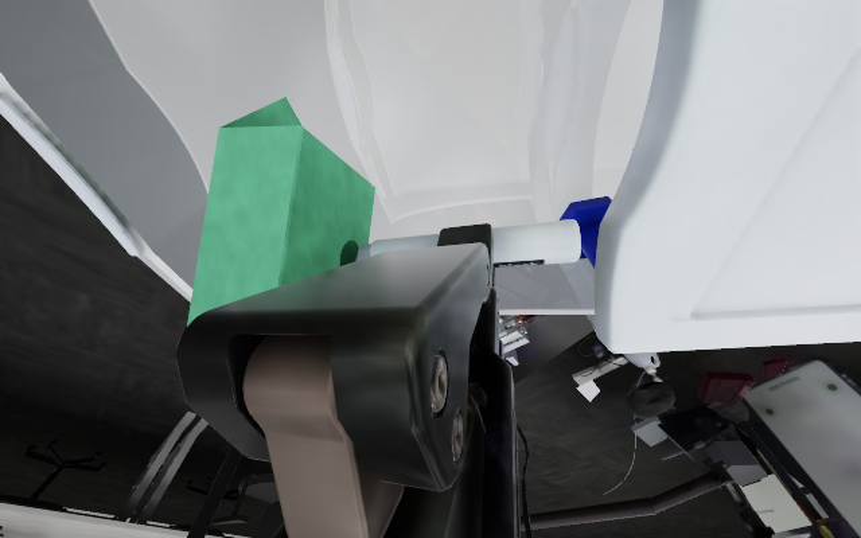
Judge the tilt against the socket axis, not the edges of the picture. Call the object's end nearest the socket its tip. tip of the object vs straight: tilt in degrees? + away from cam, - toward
+3°

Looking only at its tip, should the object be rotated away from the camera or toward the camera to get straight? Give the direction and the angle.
Toward the camera, 3°

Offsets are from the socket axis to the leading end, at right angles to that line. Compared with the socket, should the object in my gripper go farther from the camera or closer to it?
It should go farther from the camera.

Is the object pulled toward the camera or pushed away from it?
pulled

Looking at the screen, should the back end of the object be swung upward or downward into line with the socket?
downward

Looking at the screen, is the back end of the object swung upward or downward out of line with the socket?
upward

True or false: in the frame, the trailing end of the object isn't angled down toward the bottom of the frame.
True
